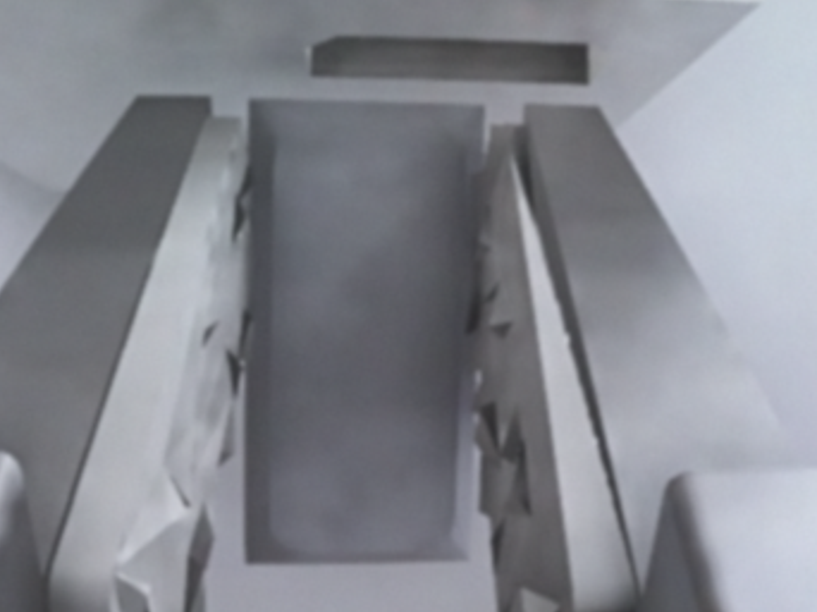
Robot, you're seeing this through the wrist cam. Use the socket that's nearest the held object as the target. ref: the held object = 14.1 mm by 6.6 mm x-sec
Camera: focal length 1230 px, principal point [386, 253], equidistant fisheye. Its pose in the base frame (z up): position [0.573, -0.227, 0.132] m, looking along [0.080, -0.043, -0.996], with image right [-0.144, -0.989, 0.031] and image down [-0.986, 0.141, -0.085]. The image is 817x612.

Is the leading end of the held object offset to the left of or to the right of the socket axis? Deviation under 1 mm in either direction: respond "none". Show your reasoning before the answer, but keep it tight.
Leading end at [365, 101], socket at [457, 61]
Gap along the axis ≈ 2.1 mm
Pushed straight in, it lands at [366, 68]
Its miss has a component of 91.2 px left
Scale that way ≈ 16.76 px/mm
Offset = 91.2 / 16.76 = 5.4 mm
Answer: left

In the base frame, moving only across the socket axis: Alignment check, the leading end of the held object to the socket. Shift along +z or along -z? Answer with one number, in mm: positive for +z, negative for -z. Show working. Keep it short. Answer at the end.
Move right ≈ 5.4 mm, along [-0.16, -0.99, 0.05]
Move to the far side ≈ -2.2 mm, along [-0.01, -0.05, -1.00]
z: 5.4 × 0.05 + -2.2 × -1.0 = 2.5 mm
Answer: +2.5

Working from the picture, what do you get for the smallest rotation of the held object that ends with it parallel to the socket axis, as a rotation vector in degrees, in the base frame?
[2, 9, 0]

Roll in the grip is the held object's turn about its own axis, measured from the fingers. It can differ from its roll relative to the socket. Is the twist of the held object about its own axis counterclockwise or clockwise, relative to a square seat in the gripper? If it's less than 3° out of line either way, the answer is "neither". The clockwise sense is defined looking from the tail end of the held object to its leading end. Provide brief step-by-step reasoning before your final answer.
Across its leading end, its midline runs from [248, 99] to [480, 105]
Square in the fingers, that would run from [249, 99] to [482, 104]
So it's rolled about 7° clockwise
Answer: clockwise

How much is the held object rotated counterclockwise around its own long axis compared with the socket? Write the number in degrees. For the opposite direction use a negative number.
-6

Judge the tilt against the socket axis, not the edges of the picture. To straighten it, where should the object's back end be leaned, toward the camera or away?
It should be leaned toward the camera.

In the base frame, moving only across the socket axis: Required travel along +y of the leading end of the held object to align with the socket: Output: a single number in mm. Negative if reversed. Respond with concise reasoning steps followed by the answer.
Move right ≈ 5.4 mm, along [-0.16, -0.99, 0.05]
Move to the far side ≈ -2.2 mm, along [-0.01, -0.05, -1.00]
y: 5.4 × -0.99 + -2.2 × -0.05 = -5.2 mm
Answer: -5.2

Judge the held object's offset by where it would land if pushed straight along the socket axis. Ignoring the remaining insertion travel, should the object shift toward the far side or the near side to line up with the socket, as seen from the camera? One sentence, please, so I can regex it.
It should shift toward the near side.

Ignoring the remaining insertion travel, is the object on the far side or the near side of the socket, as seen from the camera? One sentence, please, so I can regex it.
It is on the far side.

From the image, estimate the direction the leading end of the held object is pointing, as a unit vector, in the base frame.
[0.97, -0.16, 0.17]
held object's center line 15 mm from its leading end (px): [360, 348]
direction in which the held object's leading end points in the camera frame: [0.02, -1.00, -0.08]
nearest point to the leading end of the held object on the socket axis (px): [457, 95]
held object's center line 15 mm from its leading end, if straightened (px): [360, 352]
